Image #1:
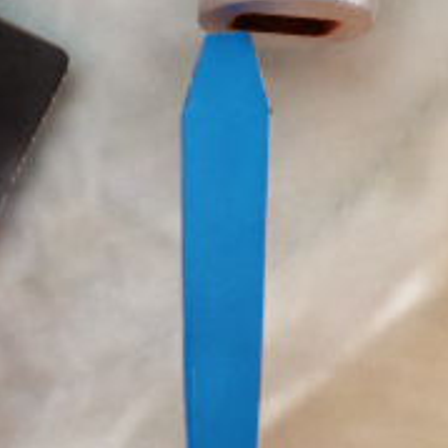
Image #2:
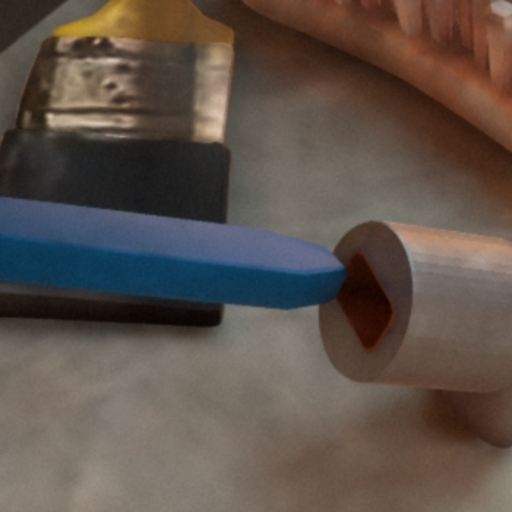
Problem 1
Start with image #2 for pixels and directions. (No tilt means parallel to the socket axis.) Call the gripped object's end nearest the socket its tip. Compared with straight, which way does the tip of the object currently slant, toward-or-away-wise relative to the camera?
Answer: Away from the camera
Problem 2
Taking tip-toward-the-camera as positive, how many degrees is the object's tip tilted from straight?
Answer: -7 degrees
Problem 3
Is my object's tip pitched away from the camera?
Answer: Yes.
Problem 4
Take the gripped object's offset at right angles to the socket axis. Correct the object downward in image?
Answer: Yes
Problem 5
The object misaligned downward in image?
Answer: No
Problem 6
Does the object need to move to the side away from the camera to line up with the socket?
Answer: No
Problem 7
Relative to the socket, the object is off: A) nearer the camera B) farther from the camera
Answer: B
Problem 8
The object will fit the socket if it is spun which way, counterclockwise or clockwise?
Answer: clockwise
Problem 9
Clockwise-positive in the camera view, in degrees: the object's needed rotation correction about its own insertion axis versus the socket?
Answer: 7°
